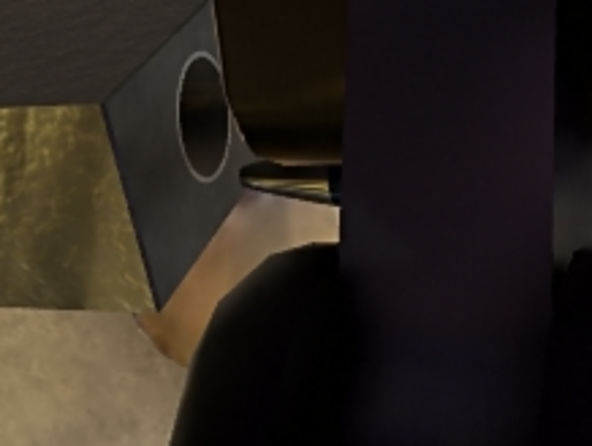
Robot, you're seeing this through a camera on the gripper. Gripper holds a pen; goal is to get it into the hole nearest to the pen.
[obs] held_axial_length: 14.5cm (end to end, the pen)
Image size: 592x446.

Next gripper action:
Shift the pen 8 mm up in the image and 2 mm closer to the camera. Then push it straight in.
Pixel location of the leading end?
[243, 176]
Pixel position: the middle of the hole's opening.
[204, 116]
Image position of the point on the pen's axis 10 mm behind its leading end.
[310, 175]
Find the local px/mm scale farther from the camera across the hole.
3.1
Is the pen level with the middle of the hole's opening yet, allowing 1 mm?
No
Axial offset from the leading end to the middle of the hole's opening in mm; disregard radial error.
5 mm
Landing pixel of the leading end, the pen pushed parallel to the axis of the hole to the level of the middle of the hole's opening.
[214, 176]
